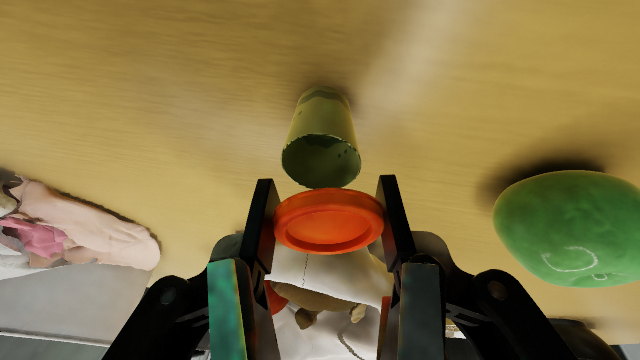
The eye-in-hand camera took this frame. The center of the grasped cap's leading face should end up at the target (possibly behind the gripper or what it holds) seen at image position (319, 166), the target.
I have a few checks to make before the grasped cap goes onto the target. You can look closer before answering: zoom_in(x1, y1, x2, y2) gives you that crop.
zoom_in(240, 110, 430, 300)
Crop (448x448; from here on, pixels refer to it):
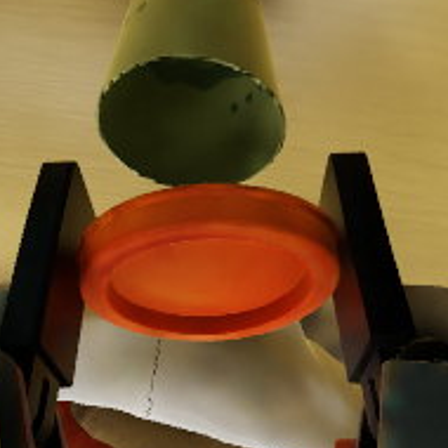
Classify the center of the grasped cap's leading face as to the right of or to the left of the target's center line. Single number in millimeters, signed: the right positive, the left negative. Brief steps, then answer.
Leading end at (208, 258), target at (188, 132)
Gap along the axis ≈ 30.8 mm
Pushed straight on, it lands at (220, 143)
Its miss has a component of 33.8 px to the right
Scale that way ≈ 4.25 px/mm
Offset = 33.8 / 4.25 = 8.0 mm
Answer: 8.0
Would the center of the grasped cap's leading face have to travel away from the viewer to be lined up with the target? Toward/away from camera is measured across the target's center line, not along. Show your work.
Leading end at (208, 258), target at (188, 132)
Gap along the axis ≈ 30.8 mm
Pushed straight on, it lands at (220, 143)
Its miss has a component of 6.6 px away from the viewer
Scale that way ≈ 2.84 px/mm
Offset = 6.6 / 2.84 = 2.3 mm
Answer: No
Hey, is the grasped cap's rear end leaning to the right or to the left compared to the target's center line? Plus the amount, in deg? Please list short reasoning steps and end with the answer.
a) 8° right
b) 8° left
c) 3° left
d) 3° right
Leading end at (208, 258)
10 mm back along its center line: (210, 305)
If it were straight, that would be at (202, 304)
The difference has a component of 7.3 px to the right
At about 5.31 px/mm, that's 7.3 / 5.31 = 1.4 mm
Its rear end leans asin(1.4 / 10) = 8° that way, so its leading end points to the left
Answer: a
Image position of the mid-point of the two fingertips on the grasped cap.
(204, 175)
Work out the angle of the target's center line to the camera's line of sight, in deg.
48
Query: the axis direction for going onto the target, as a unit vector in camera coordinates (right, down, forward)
[0.12, -0.77, 0.62]
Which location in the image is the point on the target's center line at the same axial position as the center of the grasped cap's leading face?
(169, 246)
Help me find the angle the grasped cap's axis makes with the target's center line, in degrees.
8
